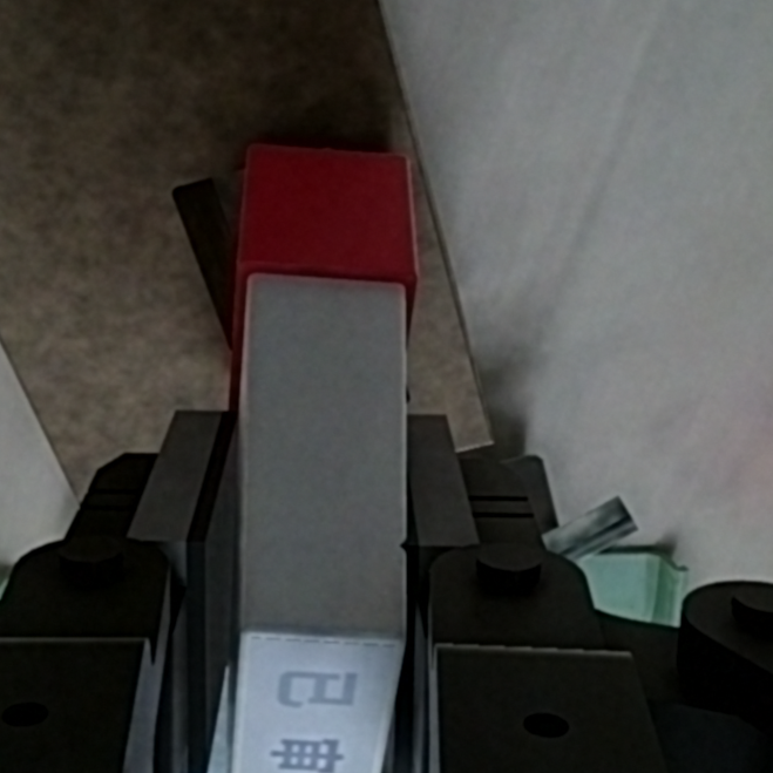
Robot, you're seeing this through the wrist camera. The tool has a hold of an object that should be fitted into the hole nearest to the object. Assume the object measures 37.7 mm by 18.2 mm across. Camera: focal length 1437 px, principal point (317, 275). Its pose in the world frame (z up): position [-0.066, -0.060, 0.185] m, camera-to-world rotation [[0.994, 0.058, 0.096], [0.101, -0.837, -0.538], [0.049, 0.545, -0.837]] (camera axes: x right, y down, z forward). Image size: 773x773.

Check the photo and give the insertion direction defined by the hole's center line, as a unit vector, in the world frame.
[0.00, 0.00, -1.00]

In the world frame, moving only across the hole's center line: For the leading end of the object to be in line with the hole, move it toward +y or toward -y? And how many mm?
-y, 6.3 mm

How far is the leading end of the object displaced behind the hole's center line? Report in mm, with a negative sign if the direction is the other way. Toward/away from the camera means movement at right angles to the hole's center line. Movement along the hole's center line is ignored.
-6.0

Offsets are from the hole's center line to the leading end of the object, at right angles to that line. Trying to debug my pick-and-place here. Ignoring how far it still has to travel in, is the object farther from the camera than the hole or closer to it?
Closer

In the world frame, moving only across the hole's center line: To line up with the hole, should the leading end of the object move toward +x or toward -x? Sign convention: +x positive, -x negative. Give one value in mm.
-1.4

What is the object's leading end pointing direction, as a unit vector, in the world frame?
[0.05, 0.09, -0.99]

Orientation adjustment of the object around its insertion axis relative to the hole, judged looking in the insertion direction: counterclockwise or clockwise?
counterclockwise

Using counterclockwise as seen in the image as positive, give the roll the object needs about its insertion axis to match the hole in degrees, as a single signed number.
20

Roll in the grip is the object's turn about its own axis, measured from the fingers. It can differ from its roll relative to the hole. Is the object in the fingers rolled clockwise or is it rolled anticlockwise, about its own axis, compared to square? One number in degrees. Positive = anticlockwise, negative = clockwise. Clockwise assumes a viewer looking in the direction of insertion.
-4

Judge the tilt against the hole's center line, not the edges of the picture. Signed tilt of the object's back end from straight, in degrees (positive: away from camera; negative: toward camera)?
+5°

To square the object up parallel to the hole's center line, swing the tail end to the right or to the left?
Right

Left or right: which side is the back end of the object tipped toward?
Left

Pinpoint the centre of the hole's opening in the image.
(297, 301)

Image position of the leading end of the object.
(315, 280)

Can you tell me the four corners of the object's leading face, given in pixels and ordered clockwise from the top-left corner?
(248, 141), (409, 154), (373, 400), (232, 390)

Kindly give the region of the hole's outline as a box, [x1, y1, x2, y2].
[169, 145, 411, 438]

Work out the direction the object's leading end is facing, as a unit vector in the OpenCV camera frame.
[0.01, -0.62, 0.79]

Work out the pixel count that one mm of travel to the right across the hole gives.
8.0

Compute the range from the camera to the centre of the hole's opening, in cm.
17.9 cm

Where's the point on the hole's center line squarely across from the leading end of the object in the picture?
(298, 322)

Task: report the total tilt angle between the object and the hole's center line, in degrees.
6 degrees
